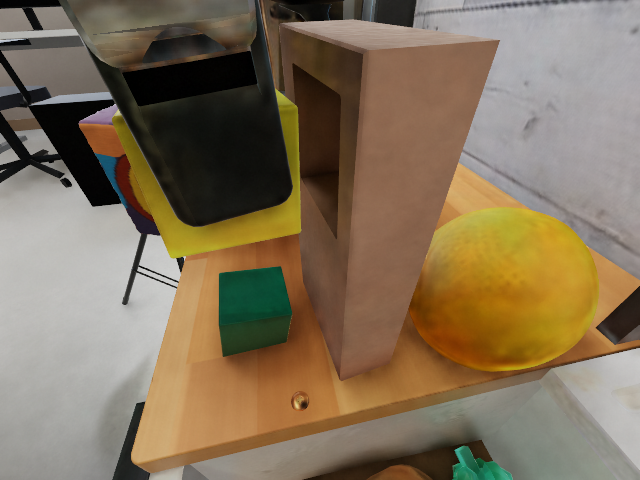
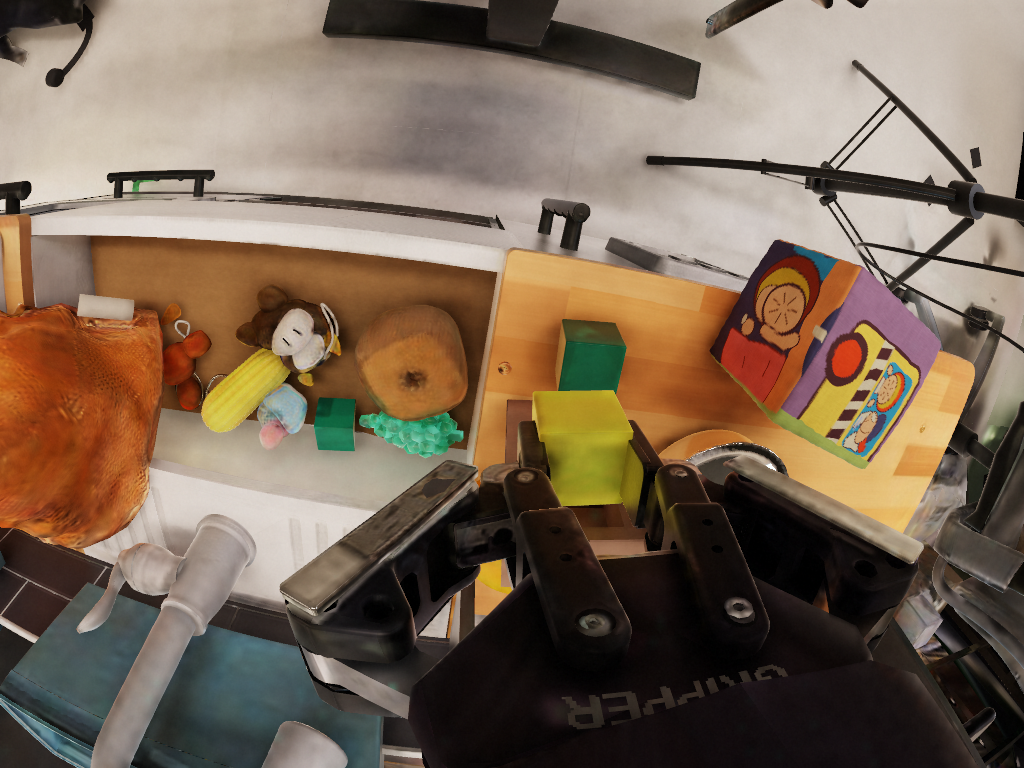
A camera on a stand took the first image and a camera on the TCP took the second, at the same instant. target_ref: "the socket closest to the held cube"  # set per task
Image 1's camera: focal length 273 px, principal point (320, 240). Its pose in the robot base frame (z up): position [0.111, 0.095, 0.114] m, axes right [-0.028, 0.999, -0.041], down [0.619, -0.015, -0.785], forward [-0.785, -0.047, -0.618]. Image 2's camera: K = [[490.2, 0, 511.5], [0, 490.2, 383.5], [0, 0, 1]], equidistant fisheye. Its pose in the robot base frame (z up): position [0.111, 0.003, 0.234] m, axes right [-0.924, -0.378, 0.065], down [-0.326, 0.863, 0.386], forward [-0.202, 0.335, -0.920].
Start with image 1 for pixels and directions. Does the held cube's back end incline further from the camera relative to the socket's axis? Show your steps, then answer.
If it were straight, the held cube would be seen about 81° from end-on
It's seen about 78° from end-on
Its back end leans 81 - 78 = 3° nearer to the camera, so its leading end points further from the camera
Answer: No

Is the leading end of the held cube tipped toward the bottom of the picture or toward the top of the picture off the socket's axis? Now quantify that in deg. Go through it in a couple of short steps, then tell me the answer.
Leading end at (283, 154)
10 mm back along its center line: (242, 159)
If it were straight, that would be at (243, 160)
The difference has a component of 1.8 px toward the top of the picture
At about 4.36 px/mm, that's 1.8 / 4.36 = 0.4 mm
Its back end leans asin(0.4 / 10) = 2° that way, so its leading end points toward the bottom of the picture
Answer: Down, 2°

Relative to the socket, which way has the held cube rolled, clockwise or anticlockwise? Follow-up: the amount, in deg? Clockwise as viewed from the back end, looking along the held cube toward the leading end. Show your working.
Across its leading end, its midline runs from (279, 89) to (286, 204)
Matched to the socket, that would run from (279, 90) to (285, 203)
So it's rolled about 2° anticlockwise
Answer: Anticlockwise, 2°
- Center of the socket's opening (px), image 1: (314, 150)
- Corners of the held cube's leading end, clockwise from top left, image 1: (265, 78), (299, 105), (302, 234), (274, 181)
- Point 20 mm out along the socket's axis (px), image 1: (235, 163)
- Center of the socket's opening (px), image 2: (571, 498)
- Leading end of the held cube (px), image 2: (574, 480)
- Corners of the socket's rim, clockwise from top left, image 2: (524, 472), (608, 474), (624, 526), (525, 526)
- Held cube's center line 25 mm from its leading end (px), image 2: (579, 421)
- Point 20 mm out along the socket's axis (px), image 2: (576, 452)
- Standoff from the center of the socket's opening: 8.1 mm
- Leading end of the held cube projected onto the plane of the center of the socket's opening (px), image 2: (571, 498)
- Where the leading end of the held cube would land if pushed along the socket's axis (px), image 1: (313, 149)

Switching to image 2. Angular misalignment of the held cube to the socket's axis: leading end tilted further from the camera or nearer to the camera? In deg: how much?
Further, 4°

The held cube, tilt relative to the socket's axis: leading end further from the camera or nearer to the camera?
Further
